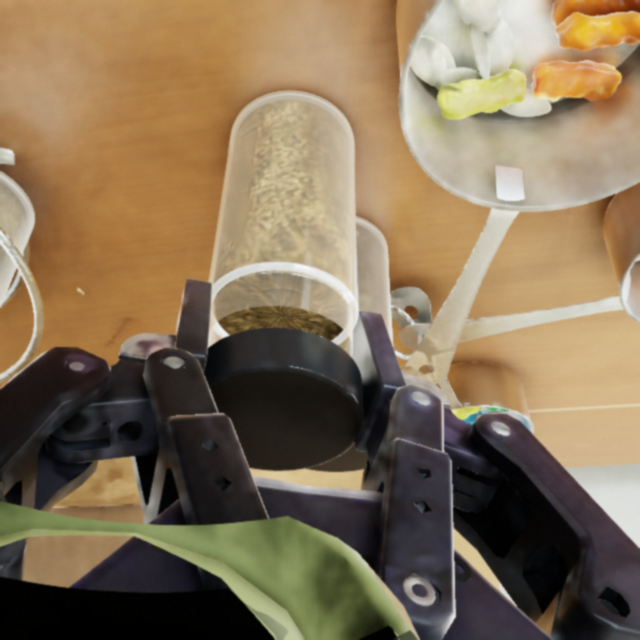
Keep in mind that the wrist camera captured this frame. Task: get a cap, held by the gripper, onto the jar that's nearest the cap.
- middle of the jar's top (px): (281, 318)
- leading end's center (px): (277, 385)
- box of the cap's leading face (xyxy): [192, 326, 362, 434]
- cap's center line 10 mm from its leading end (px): (275, 416)
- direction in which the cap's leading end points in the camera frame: [0.00, -0.71, 0.70]
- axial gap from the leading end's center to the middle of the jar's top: 20.3 mm
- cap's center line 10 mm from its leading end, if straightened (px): (275, 419)
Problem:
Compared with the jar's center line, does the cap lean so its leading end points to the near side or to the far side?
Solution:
far side
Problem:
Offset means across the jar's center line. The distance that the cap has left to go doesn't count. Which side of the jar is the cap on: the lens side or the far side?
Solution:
the far side
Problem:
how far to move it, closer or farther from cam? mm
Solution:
closer, 2.0 mm
